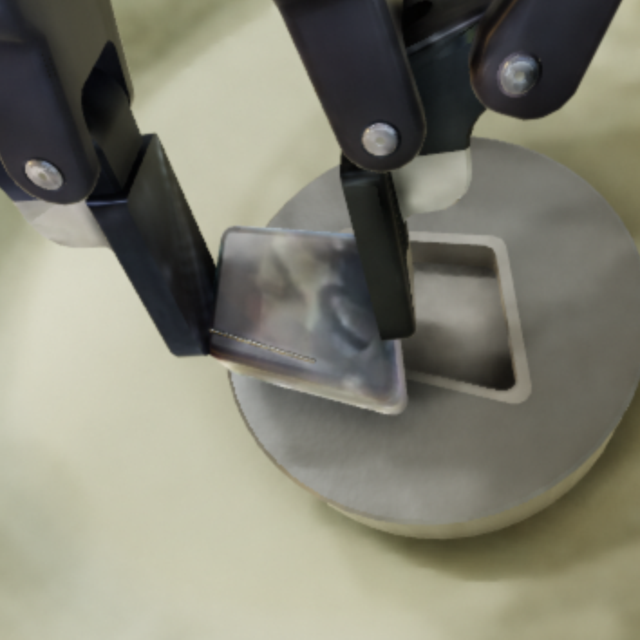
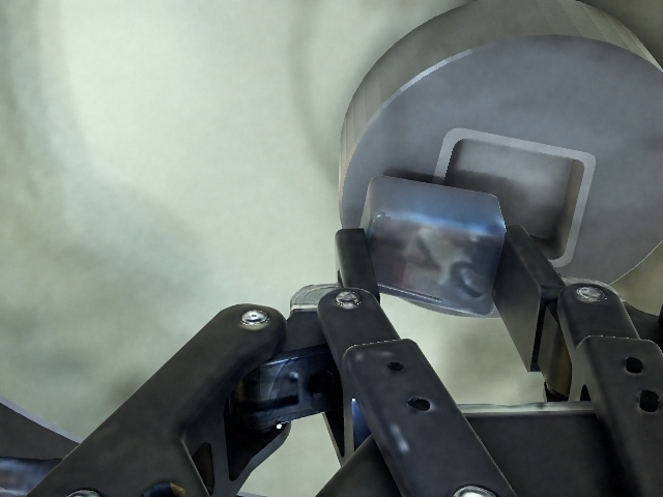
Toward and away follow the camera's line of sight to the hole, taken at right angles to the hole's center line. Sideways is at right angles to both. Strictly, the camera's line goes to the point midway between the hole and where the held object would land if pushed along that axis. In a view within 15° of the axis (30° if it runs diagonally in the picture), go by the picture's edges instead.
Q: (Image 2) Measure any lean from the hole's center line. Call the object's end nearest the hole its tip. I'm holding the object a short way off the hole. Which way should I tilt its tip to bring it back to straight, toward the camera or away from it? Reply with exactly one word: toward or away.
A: away

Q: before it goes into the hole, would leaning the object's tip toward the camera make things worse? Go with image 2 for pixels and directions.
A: yes

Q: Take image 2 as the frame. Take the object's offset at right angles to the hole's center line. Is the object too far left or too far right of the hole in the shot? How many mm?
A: Left, 23.3 mm
